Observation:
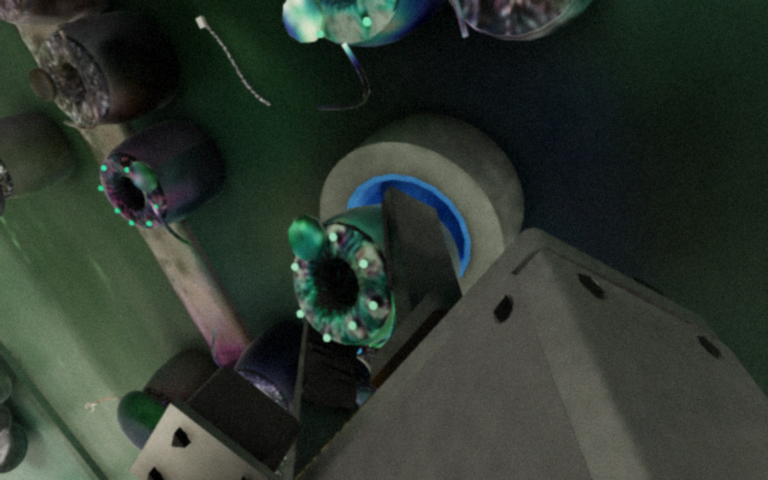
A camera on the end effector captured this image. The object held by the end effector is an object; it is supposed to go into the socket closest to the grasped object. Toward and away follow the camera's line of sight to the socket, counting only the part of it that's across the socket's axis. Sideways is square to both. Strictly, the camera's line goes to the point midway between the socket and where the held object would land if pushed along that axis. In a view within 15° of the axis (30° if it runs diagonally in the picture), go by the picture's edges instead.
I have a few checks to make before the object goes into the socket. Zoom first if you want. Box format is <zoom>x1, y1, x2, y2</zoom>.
<zoom>270, 110, 610, 450</zoom>
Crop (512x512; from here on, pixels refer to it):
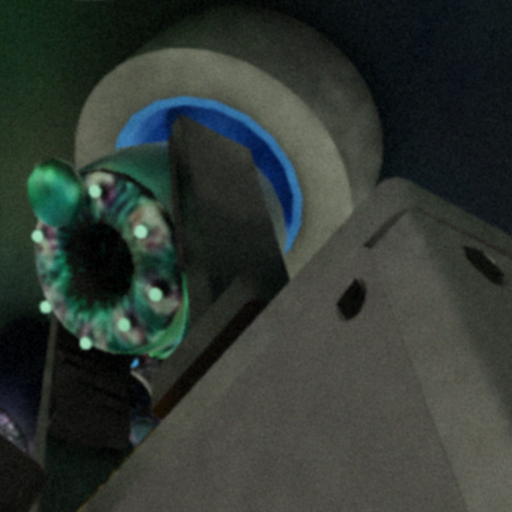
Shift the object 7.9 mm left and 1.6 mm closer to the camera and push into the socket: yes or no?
No. Tilt the object's tail end 19 degrees right and 11 degrees farther from the camera, pivoting on its leading end. Then make that move, and push it straight in.
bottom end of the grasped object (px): [209, 229]
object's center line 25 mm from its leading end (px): [156, 245]
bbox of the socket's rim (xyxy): [121, 106, 292, 269]
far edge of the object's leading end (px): [160, 282]
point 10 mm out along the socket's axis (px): [188, 209]
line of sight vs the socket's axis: 39 degrees
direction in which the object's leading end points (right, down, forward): [0.57, -0.13, 0.81]
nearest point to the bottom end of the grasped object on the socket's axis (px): [189, 208]
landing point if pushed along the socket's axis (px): [222, 211]
